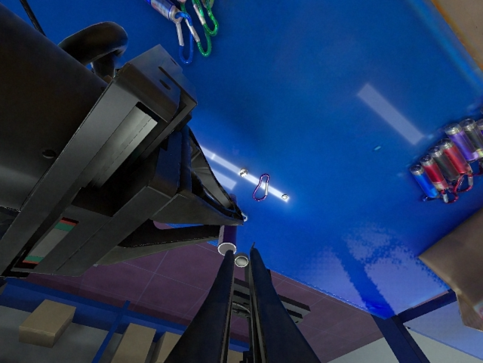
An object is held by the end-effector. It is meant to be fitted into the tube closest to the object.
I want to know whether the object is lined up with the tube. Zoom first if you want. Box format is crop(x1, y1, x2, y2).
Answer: crop(190, 200, 290, 300)
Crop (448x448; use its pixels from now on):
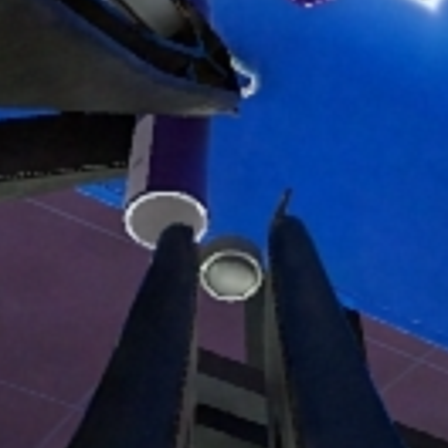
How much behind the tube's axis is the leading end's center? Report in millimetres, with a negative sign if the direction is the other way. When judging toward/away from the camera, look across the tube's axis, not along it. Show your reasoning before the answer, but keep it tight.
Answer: Leading end at [231, 258], tube at [166, 221]
Gap along the axis ≈ 8.3 mm
Pushed straight in, it lands at [230, 209]
Its miss has a component of 13.7 px toward the viewer
Scale that way ≈ 4.8 px/mm
Offset = 13.7 / 4.8 = 2.9 mm
So: -2.9
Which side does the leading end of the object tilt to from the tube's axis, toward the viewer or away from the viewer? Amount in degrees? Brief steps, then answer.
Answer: Leading end at [231, 258]
10 mm back along its center line: [230, 319]
If it were straight, that would be at [231, 329]
The difference has a component of 8.4 px toward the viewer
At about 5.16 px/mm, that's 8.4 / 5.16 = 1.6 mm
Its rear end leans asin(1.6 / 10) = 9° that way, so its leading end points away from the viewer
So: 9 deg away
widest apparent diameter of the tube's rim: 73 px
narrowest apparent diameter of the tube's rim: 51 px
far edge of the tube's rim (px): [166, 246]
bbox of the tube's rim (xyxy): [130, 194, 202, 246]
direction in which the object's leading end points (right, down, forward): [0.01, -0.31, 0.95]
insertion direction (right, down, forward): [0.00, -0.46, 0.89]
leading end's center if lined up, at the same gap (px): [161, 270]
